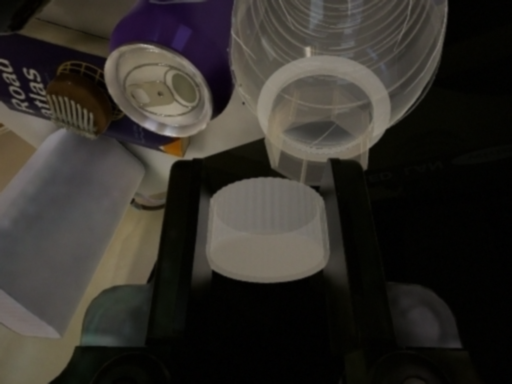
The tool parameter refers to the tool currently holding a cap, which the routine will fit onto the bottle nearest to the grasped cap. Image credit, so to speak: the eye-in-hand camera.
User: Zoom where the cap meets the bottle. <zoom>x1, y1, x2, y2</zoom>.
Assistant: <zoom>150, 60, 400, 310</zoom>
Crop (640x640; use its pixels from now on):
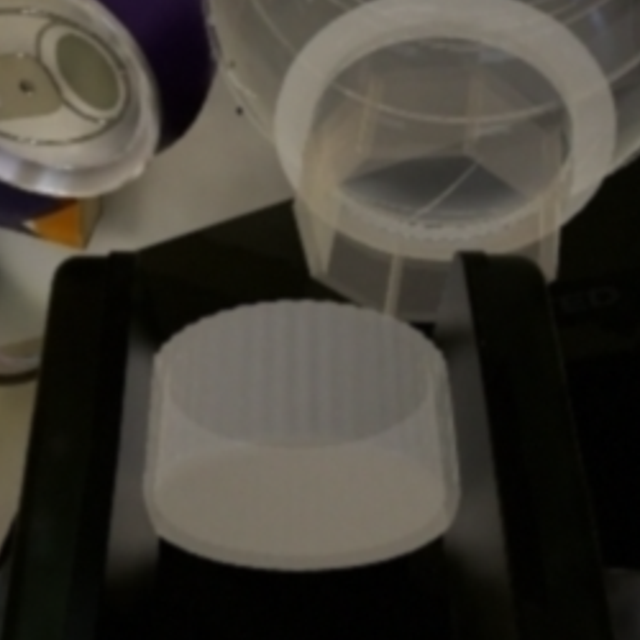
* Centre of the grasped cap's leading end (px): [297, 388]
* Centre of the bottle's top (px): [425, 243]
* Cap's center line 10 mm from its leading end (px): [298, 482]
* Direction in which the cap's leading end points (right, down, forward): [0.01, -0.82, 0.57]
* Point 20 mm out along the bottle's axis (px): [400, 440]
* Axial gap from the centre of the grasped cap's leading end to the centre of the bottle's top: 8 mm
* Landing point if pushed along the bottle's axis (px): [311, 324]
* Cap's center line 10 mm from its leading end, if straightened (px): [277, 479]

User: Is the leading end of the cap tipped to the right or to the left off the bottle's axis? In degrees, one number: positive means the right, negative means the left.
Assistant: -11

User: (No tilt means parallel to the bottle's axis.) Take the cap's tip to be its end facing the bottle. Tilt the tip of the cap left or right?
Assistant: Right

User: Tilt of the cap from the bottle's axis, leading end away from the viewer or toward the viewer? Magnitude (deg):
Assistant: 1° toward

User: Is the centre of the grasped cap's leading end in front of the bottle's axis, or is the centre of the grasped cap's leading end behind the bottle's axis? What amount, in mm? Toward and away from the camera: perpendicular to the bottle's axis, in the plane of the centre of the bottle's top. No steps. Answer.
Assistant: 15 mm behind
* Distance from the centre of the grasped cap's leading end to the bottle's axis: 17 mm
